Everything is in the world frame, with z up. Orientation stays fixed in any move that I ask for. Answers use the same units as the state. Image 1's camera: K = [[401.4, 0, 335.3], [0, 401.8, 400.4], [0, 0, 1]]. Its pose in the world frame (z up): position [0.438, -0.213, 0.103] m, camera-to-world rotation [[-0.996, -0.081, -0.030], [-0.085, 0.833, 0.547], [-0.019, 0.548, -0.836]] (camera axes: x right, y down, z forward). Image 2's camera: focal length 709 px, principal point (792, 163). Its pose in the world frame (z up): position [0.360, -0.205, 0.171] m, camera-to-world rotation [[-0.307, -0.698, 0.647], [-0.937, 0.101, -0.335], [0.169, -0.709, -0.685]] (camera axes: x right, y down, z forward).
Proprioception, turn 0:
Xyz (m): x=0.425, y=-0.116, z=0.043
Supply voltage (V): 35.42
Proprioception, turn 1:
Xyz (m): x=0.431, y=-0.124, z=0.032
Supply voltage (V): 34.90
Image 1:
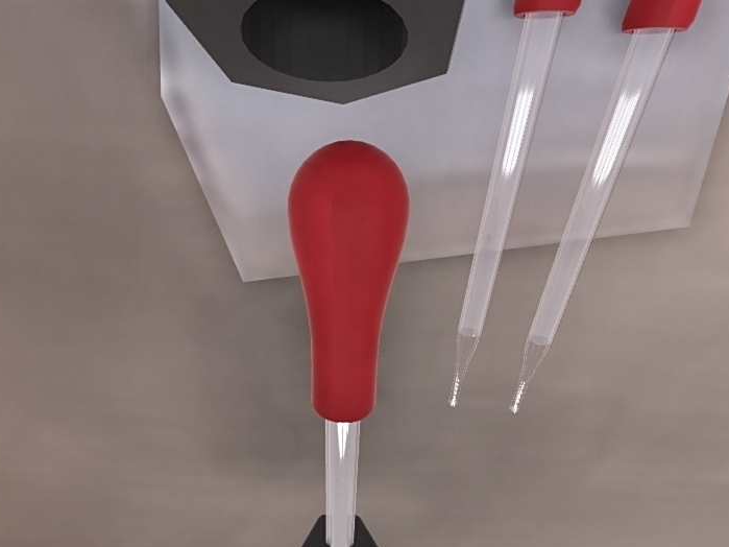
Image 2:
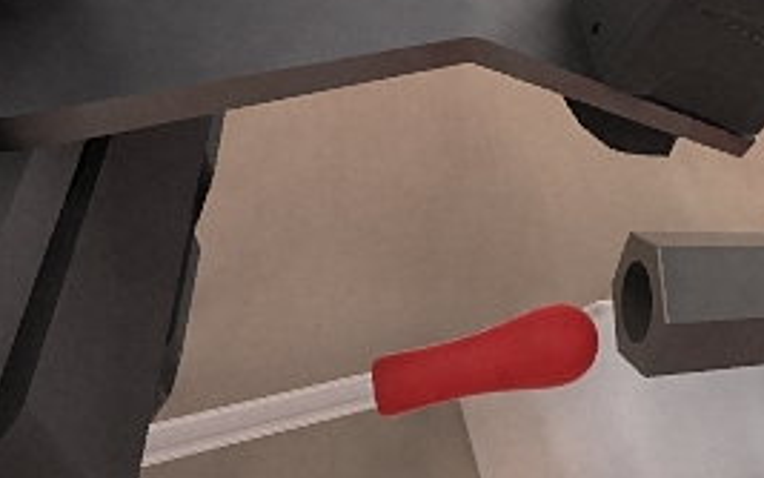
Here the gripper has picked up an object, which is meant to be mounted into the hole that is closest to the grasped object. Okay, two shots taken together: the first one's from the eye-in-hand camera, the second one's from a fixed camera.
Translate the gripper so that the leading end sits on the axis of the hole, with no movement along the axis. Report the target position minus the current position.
x=0.003, y=-0.002, z=0.006
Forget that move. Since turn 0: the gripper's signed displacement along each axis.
x=0.006, y=-0.008, z=-0.011
